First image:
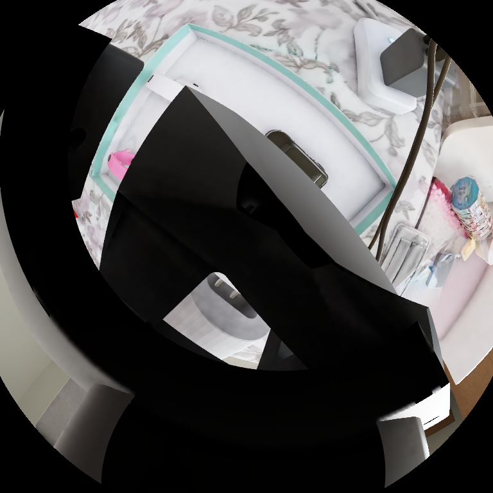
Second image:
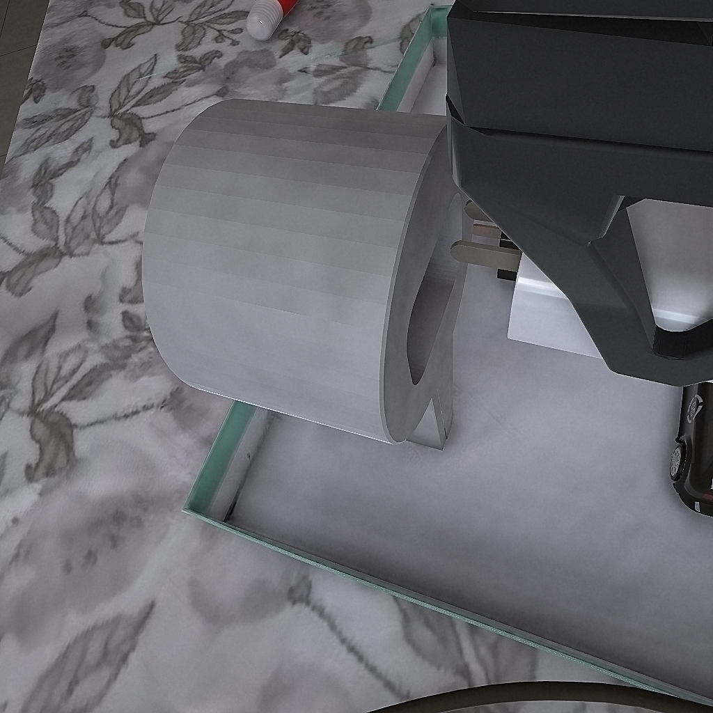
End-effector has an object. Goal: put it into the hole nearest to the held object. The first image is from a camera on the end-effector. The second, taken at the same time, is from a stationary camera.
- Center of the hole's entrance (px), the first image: (235, 290)
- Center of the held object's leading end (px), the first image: (223, 291)
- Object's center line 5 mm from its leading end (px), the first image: (227, 287)
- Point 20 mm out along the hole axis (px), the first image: (253, 275)
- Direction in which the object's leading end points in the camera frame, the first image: [-0.66, 0.65, 0.38]
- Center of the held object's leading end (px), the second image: (457, 227)
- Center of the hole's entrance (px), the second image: (437, 290)
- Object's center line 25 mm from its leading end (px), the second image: (570, 246)
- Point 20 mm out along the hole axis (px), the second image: (520, 305)
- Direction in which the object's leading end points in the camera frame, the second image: [-0.93, -0.23, 0.30]
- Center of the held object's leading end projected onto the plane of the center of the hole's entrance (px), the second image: (445, 226)
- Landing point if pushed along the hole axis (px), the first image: (220, 293)
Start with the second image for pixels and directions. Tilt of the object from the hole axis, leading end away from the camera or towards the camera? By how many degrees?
1° towards
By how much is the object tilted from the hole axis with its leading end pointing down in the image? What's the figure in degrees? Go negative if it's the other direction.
-1
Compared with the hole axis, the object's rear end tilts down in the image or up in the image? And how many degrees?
1° down
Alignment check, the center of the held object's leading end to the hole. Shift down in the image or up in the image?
Down
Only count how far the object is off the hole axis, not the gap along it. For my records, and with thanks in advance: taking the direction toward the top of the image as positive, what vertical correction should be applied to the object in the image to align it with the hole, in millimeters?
-15 mm
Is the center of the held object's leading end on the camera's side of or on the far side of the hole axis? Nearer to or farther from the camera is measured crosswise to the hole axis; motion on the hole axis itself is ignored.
Camera's side
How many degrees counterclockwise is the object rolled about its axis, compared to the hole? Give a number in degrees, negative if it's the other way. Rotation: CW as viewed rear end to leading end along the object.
+2
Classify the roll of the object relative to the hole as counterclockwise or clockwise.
Counterclockwise
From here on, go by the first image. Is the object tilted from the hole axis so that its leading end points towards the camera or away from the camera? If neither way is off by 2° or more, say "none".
none
